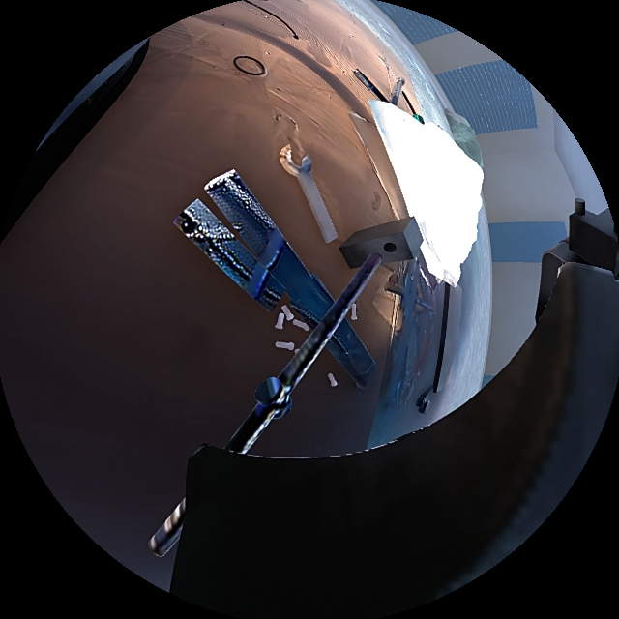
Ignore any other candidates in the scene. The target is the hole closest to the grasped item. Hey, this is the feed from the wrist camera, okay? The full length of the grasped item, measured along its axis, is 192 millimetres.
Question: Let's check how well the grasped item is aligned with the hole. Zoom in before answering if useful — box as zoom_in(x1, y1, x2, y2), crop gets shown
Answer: zoom_in(340, 200, 440, 300)
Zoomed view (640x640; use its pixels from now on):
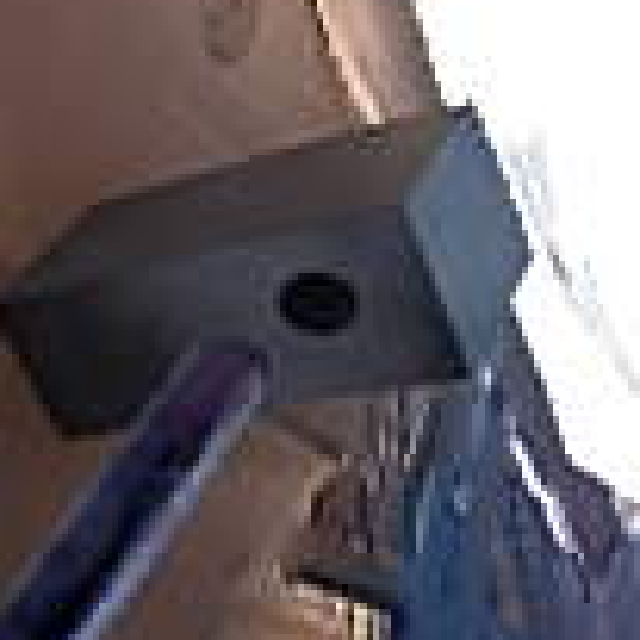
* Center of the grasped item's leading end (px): (228, 364)
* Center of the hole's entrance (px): (318, 303)
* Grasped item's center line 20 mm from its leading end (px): (151, 481)
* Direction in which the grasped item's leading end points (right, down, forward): [0.54, -0.67, 0.51]
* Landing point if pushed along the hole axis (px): (302, 266)
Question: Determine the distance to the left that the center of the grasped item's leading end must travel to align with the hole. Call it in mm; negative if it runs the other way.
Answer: -3.7
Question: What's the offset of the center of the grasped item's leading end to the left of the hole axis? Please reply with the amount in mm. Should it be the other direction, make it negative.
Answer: +3.7
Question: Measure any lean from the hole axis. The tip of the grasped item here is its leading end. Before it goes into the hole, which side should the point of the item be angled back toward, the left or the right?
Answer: It should be angled back toward the right.
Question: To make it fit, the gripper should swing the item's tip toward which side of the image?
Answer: Right
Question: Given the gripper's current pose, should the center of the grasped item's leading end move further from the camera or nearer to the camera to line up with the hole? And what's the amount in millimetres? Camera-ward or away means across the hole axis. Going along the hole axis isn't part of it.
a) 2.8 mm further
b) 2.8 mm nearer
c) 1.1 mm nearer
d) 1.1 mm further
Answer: a
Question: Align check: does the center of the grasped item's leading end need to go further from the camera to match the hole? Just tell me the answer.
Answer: Yes
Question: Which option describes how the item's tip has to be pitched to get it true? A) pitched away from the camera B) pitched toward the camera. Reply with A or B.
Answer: B
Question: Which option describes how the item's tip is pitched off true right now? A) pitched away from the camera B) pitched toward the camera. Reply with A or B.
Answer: A
